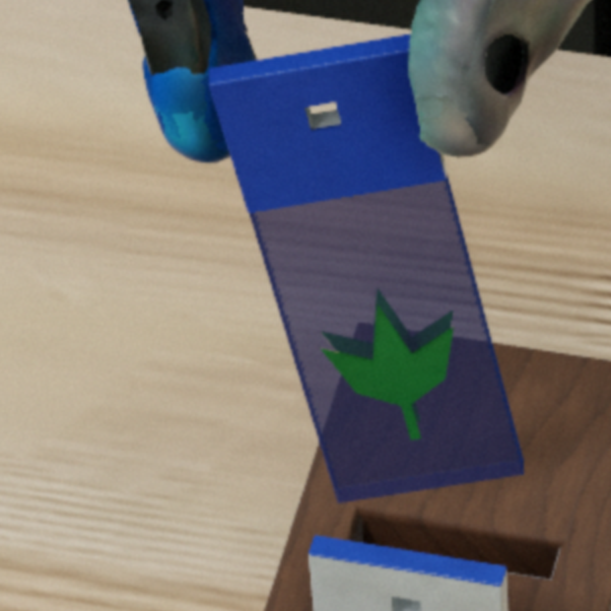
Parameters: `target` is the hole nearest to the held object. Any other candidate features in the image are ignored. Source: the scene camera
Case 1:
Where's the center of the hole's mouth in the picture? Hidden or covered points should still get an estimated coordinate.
[455, 543]
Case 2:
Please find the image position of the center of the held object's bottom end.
[430, 481]
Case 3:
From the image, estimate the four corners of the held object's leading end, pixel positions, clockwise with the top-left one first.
[337, 488], [523, 459], [524, 475], [337, 504]
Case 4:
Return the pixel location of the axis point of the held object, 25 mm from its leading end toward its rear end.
[392, 349]
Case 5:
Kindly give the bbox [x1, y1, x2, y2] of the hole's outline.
[348, 509, 563, 578]
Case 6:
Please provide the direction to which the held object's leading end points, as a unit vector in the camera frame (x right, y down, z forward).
[0.24, 0.68, 0.69]
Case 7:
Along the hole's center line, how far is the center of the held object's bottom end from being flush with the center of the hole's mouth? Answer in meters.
0.0134 m
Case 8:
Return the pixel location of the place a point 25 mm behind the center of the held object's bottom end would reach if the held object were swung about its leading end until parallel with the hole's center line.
[423, 361]
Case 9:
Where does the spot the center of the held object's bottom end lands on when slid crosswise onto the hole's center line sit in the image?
[452, 481]
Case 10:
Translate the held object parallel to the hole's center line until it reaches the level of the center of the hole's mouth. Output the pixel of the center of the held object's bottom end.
[434, 543]
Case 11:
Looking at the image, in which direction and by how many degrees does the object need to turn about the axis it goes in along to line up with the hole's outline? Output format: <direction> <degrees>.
clockwise 15
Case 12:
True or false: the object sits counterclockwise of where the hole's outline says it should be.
True.
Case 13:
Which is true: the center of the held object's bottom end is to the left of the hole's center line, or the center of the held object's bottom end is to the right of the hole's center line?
Left
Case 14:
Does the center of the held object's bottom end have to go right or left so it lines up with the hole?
Right
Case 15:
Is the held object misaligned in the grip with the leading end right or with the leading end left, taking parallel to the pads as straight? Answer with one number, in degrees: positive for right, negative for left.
1
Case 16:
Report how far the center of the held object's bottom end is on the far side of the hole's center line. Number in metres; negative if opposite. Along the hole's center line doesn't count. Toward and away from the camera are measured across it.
0.0001
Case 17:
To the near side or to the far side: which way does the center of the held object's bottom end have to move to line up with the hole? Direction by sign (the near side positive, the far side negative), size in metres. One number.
0.0001
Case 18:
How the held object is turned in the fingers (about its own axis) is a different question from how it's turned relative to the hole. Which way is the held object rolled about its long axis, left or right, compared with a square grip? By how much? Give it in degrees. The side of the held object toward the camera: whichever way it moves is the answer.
Right, 15 degrees
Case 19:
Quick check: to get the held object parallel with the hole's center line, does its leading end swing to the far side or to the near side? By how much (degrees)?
Far side, 6 degrees
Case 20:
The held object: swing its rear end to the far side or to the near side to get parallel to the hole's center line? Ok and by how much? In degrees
Near side, 6 degrees
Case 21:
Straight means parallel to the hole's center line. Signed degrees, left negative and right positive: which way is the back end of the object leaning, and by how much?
-9°
